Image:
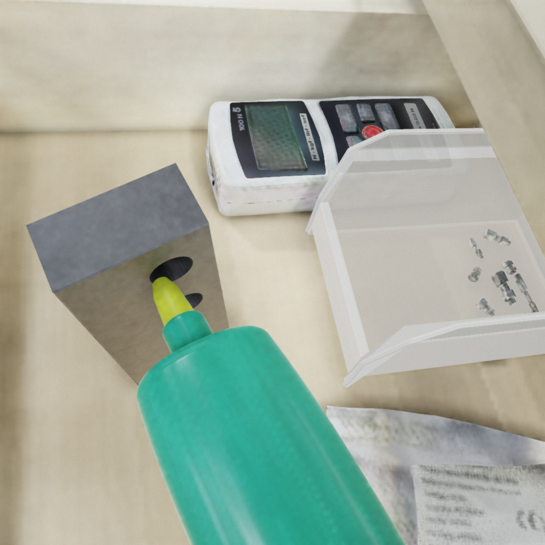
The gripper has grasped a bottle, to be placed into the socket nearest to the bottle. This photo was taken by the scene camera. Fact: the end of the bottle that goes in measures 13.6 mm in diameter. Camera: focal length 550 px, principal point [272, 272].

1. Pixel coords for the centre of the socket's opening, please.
[171, 270]
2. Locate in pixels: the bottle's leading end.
[159, 281]
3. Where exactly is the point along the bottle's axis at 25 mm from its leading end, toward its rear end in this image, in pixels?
[193, 345]
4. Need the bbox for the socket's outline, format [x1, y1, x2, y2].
[149, 256, 192, 284]
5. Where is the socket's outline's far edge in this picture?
[175, 279]
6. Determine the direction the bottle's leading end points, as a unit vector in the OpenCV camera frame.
[-0.49, -0.75, 0.44]
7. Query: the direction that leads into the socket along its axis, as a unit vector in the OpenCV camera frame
[-0.47, -0.80, 0.37]
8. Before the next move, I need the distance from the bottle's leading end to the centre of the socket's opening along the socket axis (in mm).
3
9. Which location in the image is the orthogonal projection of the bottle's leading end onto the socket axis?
[175, 277]
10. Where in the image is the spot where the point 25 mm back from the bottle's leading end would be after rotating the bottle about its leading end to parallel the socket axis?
[192, 348]
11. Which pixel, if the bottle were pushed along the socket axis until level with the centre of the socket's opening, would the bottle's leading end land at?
[156, 274]
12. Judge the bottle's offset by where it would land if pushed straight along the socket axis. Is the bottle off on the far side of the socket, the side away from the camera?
No
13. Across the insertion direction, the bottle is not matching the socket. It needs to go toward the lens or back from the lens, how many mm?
Back from the lens, 2 mm.
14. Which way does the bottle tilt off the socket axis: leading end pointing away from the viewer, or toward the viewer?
away
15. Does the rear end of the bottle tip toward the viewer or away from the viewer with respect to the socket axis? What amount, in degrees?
5° toward
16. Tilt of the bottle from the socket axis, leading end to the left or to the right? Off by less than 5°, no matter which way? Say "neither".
neither
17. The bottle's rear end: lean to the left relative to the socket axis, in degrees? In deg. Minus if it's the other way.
-2
